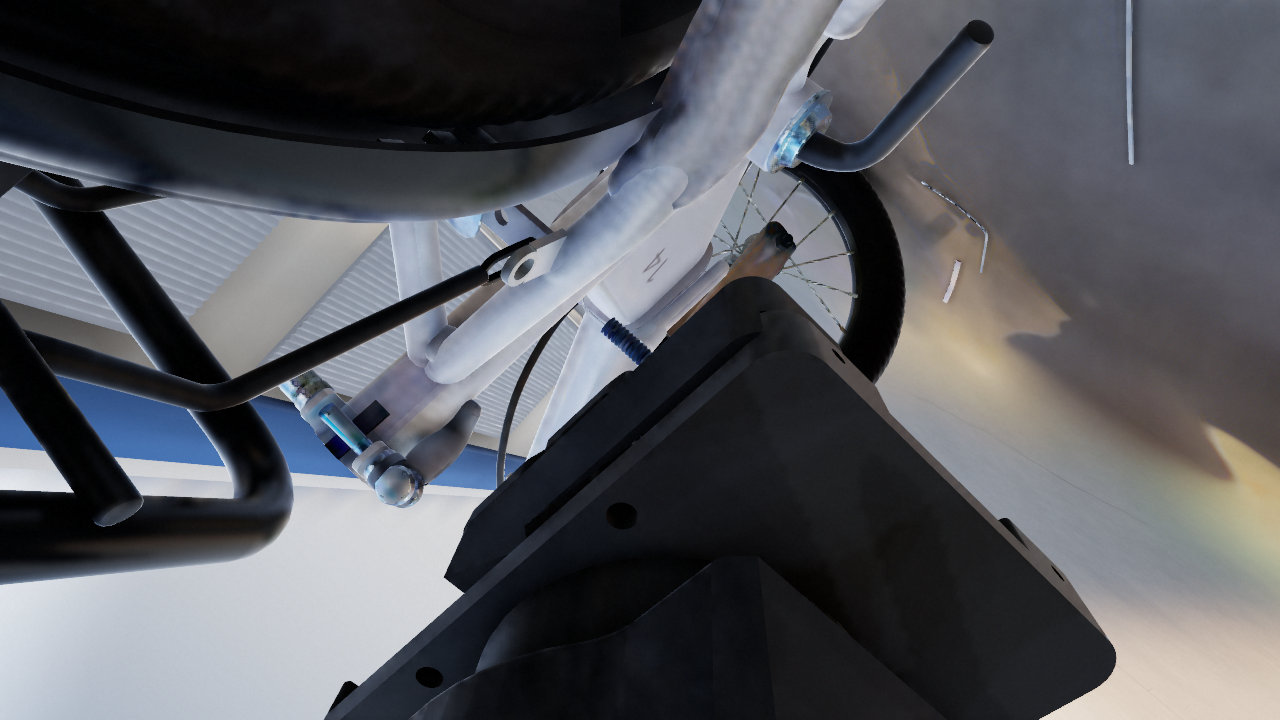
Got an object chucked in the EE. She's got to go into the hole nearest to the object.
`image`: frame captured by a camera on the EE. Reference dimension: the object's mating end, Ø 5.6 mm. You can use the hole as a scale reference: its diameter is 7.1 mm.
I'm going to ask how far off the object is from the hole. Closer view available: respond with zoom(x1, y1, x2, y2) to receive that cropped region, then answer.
zoom(460, 180, 690, 410)
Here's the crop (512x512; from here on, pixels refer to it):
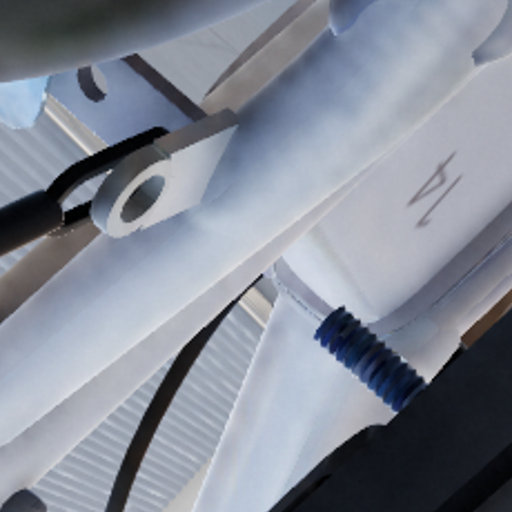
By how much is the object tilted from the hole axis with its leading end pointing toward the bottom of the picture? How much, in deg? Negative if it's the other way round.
1
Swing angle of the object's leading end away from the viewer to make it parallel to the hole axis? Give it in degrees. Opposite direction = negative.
1
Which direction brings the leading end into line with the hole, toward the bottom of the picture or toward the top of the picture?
Down
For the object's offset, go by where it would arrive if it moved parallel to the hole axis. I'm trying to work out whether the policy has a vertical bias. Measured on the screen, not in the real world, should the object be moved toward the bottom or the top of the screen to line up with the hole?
Bottom
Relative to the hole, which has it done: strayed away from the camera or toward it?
away
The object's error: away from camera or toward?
Away from the camera.
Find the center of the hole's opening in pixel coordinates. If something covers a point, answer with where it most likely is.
x=142, y=198
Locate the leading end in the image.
x=329, y=323
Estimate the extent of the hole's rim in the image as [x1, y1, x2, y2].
[120, 175, 164, 222]
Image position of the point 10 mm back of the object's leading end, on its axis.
x=389, y=377
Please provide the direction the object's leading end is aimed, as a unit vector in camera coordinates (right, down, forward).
[-0.73, -0.66, 0.18]
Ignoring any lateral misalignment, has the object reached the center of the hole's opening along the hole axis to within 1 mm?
No
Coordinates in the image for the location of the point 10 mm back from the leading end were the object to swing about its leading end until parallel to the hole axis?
x=388, y=377
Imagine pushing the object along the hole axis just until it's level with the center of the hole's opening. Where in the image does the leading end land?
x=182, y=187
